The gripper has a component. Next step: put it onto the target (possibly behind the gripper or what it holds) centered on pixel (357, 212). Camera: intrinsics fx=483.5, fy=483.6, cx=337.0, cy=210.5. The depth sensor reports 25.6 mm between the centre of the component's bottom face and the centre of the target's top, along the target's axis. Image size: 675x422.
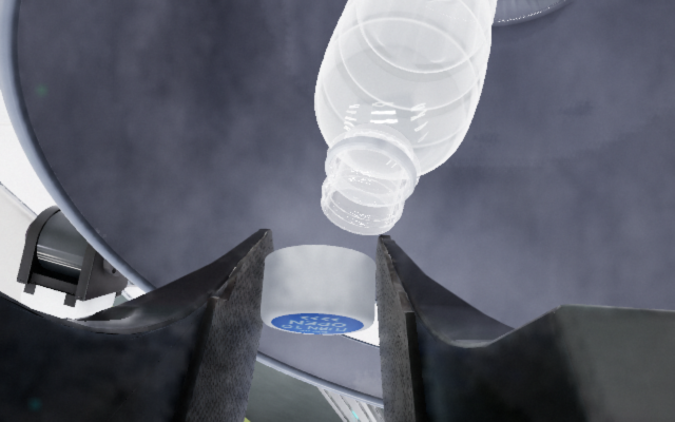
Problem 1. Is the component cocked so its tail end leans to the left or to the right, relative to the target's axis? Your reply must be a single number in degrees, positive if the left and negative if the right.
-15
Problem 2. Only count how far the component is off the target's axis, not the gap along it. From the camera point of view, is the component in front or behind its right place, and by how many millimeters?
In front, 5.8 mm
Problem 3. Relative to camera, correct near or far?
Far
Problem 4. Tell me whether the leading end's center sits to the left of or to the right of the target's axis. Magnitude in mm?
5.6 mm left
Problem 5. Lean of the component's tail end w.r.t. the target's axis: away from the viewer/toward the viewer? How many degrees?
9° away
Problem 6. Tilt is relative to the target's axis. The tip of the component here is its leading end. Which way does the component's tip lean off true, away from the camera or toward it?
Toward
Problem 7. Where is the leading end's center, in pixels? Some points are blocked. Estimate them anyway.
[320, 265]
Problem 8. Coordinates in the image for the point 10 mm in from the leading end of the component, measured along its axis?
[318, 300]
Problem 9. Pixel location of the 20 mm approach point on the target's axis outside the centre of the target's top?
[340, 264]
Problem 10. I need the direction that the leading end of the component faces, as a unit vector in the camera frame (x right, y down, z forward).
[0.03, -0.90, 0.44]
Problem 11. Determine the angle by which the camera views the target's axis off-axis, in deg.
54
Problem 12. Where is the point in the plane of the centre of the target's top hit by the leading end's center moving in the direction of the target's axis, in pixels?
[344, 196]
